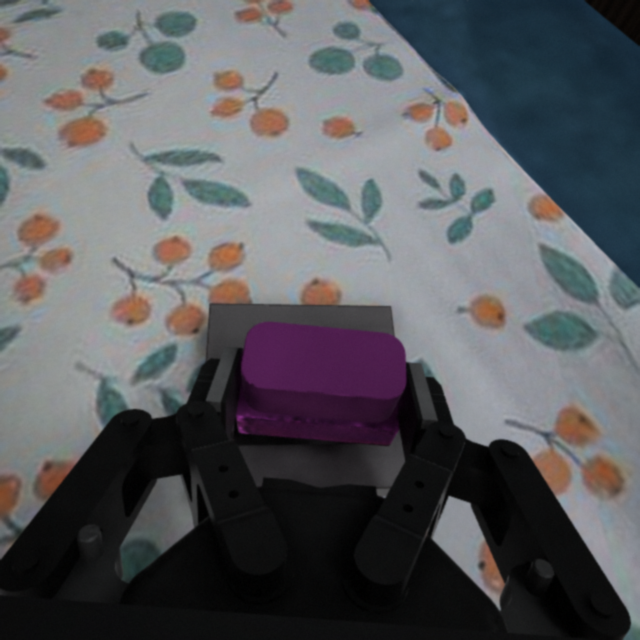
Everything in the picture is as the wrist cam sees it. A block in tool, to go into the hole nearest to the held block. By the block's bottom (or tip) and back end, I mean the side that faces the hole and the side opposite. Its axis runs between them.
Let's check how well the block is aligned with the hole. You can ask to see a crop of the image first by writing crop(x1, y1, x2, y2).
crop(180, 270, 490, 580)
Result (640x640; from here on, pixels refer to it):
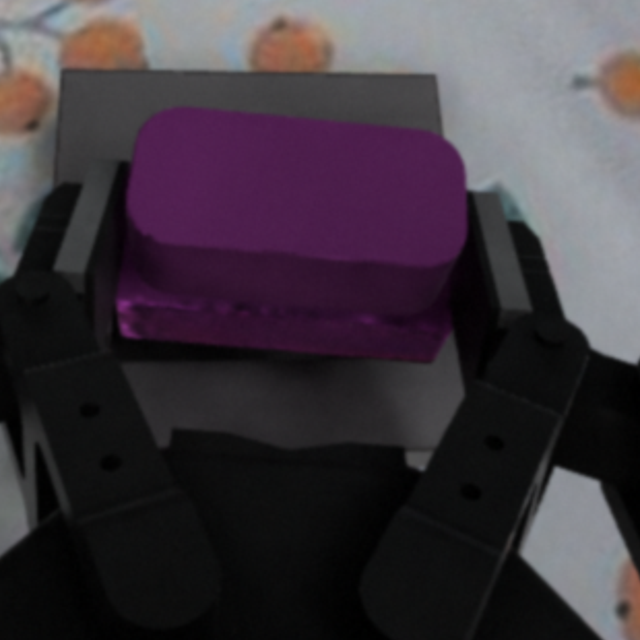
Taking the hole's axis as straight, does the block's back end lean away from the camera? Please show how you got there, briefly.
If it were straight, the block would be seen about 18° from end-on
It's seen about 24° from end-on
Its back end leans 24 - 18 = 6° away from the camera, so its bottom points toward the camera
Final answer: yes
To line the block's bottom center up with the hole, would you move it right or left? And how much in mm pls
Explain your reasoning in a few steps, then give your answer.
Bottom at (282, 276), hole at (260, 282)
Gap along the axis ≈ 13.9 mm
Pushed straight in, it lands at (276, 295)
Its miss has a component of 19.5 px right
Scale that way ≈ 4.49 px/mm
Offset = 19.5 / 4.49 = 4.3 mm
Final answer: 4.3 mm left
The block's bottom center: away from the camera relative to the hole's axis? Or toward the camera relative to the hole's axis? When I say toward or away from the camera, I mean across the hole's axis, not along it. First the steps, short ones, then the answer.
Bottom at (282, 276), hole at (260, 282)
Gap along the axis ≈ 13.9 mm
Pushed straight in, it lands at (276, 295)
Its miss has a component of 8.1 px toward the camera
Scale that way ≈ 4.35 px/mm
Offset = 8.1 / 4.35 = 1.9 mm
Final answer: toward
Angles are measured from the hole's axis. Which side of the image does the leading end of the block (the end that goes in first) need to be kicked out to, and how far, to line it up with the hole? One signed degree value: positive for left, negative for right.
3°
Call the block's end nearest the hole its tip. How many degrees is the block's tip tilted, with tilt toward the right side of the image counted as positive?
3°
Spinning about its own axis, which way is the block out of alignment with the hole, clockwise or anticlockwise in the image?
It's out clockwise.
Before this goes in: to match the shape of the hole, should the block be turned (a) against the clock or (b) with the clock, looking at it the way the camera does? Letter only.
a
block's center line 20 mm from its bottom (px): (290, 235)
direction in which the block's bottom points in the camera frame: [-0.08, 0.54, 0.84]
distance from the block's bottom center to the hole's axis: 4.7 mm
